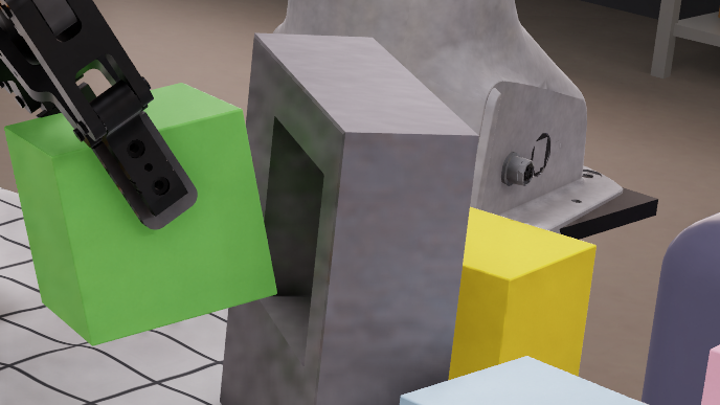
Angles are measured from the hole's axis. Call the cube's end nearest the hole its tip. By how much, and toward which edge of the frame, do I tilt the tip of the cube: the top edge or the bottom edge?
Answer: 15° toward the bottom edge
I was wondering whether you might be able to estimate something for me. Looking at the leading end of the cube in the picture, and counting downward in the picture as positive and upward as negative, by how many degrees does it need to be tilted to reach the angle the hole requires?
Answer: +15°
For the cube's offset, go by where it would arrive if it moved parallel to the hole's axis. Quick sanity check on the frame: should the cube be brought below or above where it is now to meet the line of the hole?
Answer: Below
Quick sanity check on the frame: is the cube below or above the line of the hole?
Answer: Above
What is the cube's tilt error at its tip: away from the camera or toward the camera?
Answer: The tip is off by 3° away from the camera.
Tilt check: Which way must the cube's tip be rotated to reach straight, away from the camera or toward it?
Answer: The tip must be rotated 3° toward the camera.
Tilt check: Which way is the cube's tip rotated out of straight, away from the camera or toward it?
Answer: The tip is rotated 3° away from the camera.
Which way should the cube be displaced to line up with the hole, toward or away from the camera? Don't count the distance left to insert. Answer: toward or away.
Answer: toward
